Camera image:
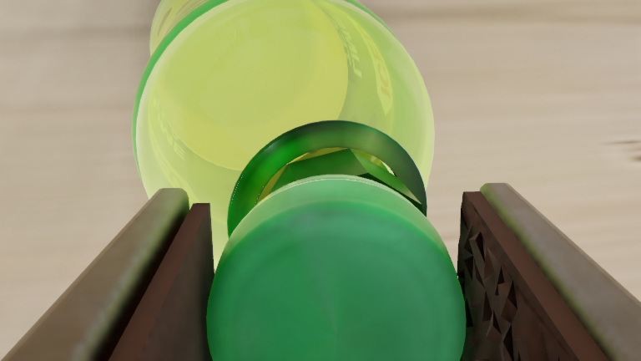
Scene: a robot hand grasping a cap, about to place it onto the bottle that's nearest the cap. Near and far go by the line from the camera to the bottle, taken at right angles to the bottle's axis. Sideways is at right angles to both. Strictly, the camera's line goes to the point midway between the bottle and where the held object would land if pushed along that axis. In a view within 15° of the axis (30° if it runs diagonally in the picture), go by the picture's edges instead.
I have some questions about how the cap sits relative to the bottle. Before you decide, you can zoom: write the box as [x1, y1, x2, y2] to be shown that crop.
[190, 11, 540, 361]
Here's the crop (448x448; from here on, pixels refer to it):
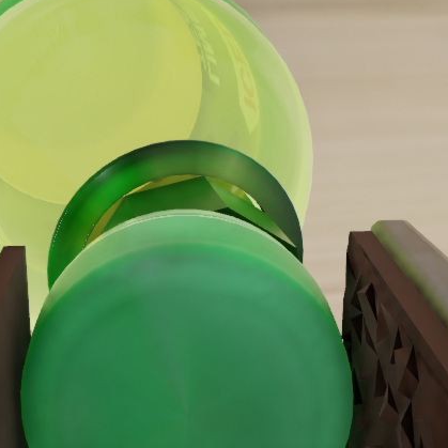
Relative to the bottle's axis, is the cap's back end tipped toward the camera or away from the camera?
toward
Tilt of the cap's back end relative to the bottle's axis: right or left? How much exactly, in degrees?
left, 8 deg
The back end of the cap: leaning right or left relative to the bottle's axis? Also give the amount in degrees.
left, 8 deg
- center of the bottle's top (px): [204, 313]
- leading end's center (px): [184, 347]
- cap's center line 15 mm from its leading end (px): [187, 413]
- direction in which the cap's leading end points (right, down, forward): [0.01, -0.24, 0.97]
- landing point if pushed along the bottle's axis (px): [171, 317]
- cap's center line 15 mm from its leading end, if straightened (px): [221, 426]
